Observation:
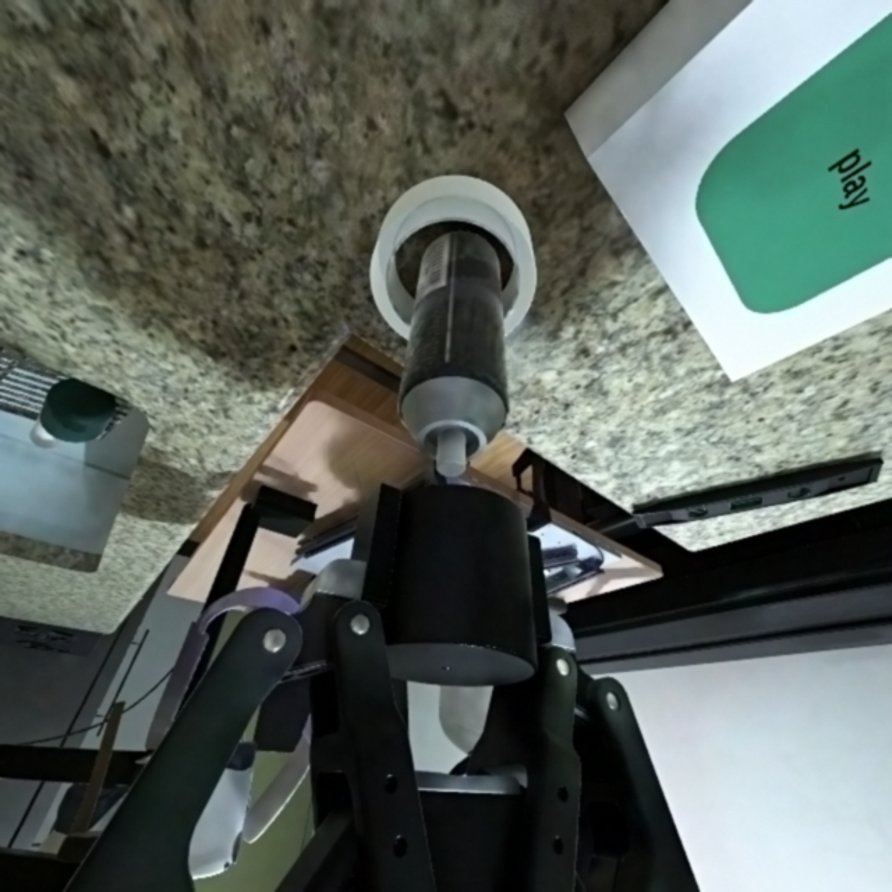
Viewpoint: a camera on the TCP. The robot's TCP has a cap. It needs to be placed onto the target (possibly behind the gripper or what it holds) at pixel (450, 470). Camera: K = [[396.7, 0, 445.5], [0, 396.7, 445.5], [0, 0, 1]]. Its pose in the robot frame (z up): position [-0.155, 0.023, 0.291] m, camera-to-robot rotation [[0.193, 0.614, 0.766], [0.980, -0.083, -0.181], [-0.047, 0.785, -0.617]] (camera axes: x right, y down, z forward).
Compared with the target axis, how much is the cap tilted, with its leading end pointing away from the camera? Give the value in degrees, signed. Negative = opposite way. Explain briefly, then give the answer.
If it were straight, the cap would be seen about 63° from end-on
It's seen about 60° from end-on
Its back end leans 63 - 60 = 3° towards the camera, so its leading end points away from the camera
So: 3
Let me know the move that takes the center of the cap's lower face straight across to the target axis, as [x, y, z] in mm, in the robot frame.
[2.1, -2.9, 0.0]
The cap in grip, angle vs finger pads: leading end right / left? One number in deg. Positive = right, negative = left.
1
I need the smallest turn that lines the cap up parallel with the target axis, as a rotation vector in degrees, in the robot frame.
[0, 3, 0]
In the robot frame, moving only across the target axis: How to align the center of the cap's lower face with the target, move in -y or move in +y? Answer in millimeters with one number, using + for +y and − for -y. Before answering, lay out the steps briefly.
Move right ≈ -2.4 mm, along [0.20, 0.98, 0.00]
Move away from the camera ≈ 2.6 mm, along [0.98, -0.20, 0.00]
y: -2.4 × 0.98 + 2.6 × -0.2 = -2.9 mm
So: -2.9
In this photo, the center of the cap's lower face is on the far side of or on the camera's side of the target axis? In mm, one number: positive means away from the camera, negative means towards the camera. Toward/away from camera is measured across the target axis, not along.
-2.6
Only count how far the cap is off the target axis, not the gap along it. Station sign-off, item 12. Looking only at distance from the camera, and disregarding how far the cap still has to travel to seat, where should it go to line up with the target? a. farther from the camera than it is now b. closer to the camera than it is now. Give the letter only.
a
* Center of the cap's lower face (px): (454, 525)
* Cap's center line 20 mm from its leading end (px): (451, 578)
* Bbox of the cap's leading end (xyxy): [383, 483, 526, 557]
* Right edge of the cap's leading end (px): (525, 529)
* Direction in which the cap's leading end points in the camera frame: [0.06, -0.75, 0.66]
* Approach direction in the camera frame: [0.05, -0.79, 0.62]
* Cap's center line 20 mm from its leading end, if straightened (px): (452, 579)
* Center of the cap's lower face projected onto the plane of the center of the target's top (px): (456, 466)
